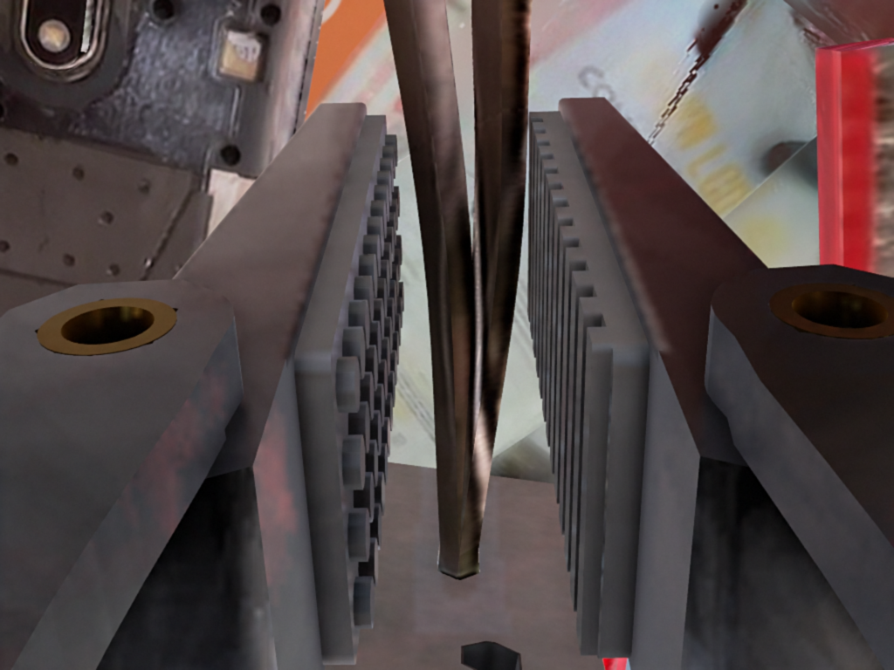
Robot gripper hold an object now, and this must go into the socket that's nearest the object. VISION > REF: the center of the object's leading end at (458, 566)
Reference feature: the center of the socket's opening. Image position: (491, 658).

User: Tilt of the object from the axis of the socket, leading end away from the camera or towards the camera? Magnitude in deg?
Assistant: away, 10 degrees
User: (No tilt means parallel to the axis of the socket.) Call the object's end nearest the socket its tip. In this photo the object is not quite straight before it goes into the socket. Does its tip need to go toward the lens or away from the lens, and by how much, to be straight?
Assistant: Toward the lens, 10°
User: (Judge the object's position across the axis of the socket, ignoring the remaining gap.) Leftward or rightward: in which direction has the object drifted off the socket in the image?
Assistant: Leftward
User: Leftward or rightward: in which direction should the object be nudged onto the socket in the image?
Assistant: Rightward
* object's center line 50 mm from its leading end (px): (466, 164)
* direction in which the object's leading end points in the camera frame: [-0.01, 0.89, 0.45]
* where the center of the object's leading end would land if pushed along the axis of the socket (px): (444, 650)
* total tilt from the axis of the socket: 12 degrees
